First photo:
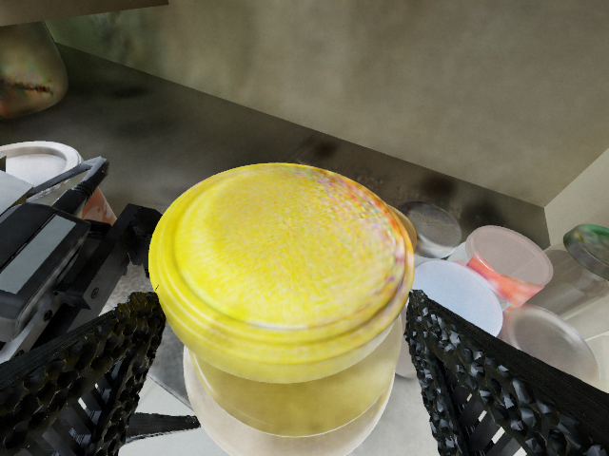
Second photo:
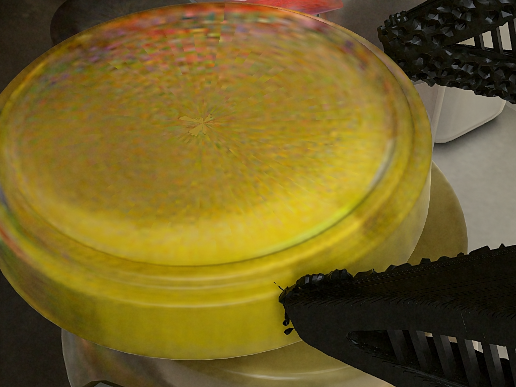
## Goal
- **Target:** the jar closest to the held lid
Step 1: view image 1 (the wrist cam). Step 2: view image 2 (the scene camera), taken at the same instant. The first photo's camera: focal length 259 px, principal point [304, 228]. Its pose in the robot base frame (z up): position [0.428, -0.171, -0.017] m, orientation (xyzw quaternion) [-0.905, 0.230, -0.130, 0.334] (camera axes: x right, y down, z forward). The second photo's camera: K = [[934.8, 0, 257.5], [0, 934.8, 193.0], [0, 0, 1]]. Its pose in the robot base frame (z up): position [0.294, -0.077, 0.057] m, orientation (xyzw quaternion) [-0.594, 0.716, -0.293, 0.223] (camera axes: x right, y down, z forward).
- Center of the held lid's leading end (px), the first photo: [286, 254]
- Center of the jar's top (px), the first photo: [295, 298]
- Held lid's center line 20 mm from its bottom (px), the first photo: [288, 226]
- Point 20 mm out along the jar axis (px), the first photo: [298, 277]
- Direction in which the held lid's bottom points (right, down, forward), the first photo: [-0.09, 0.71, 0.70]
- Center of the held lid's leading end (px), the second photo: [208, 179]
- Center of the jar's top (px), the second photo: [272, 215]
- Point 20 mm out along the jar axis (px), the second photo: [275, 165]
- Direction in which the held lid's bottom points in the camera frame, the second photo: [0.03, 0.71, 0.71]
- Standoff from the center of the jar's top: 14.3 mm
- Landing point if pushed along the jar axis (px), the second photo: [208, 214]
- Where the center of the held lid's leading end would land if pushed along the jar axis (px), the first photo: [285, 269]

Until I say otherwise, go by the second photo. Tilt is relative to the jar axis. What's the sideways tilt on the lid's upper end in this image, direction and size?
Left, 3°

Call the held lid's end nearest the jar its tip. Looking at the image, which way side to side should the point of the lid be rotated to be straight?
Left

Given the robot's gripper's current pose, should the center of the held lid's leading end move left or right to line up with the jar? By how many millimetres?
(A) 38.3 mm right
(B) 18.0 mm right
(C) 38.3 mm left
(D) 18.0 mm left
B

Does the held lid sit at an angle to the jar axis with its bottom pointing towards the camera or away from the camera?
Towards

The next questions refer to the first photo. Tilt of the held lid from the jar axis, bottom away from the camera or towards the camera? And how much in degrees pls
Towards, 4 deg

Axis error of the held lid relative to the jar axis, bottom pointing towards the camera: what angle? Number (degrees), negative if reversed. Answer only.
4
